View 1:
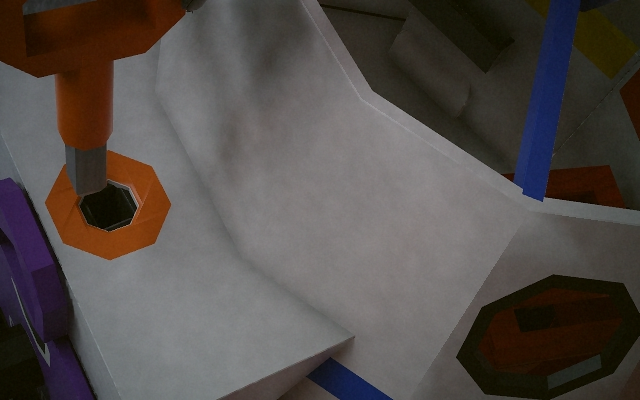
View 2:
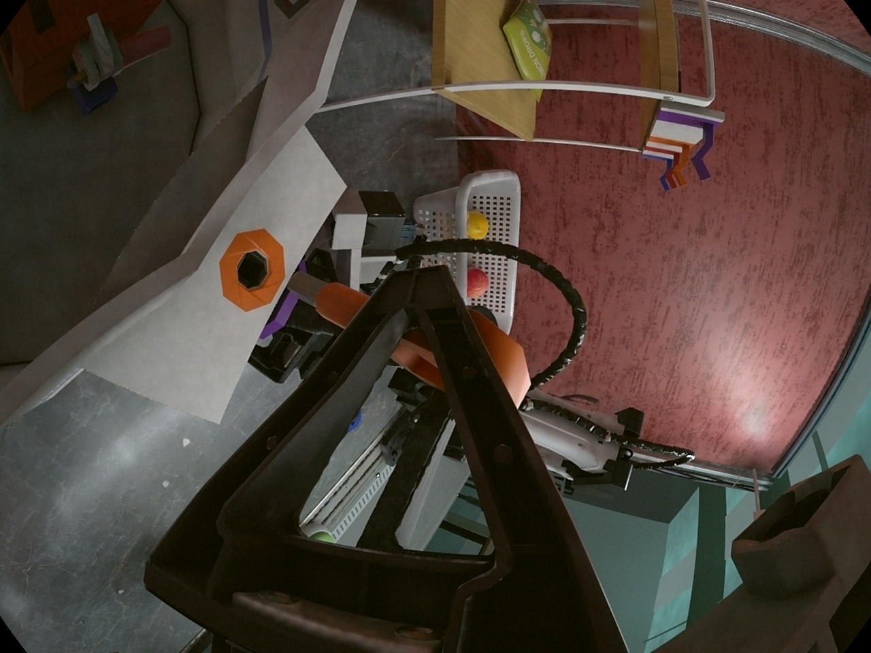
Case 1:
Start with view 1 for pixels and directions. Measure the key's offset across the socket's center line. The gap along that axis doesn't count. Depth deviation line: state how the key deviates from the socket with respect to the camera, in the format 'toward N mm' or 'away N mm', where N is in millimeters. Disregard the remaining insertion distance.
toward 5 mm
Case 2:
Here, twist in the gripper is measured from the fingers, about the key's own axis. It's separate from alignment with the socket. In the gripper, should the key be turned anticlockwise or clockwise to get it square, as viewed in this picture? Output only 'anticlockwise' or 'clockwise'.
clockwise
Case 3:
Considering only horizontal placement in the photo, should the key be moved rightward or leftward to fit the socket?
It should be moved rightward.
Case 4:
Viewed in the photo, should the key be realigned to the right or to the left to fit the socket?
Right
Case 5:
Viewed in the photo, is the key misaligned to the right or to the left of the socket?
Left
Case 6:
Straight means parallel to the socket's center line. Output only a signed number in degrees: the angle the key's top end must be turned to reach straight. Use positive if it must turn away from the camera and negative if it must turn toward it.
-9
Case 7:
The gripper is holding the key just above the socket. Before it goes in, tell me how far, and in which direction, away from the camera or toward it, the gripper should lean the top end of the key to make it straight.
9 degrees, toward the camera
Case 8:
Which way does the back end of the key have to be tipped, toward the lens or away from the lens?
Toward the lens
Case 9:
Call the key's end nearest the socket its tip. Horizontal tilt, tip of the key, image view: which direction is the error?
Right
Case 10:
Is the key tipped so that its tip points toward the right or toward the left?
Its tip points toward the right.
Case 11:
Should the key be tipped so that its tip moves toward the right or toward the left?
Its tip should move toward the left.
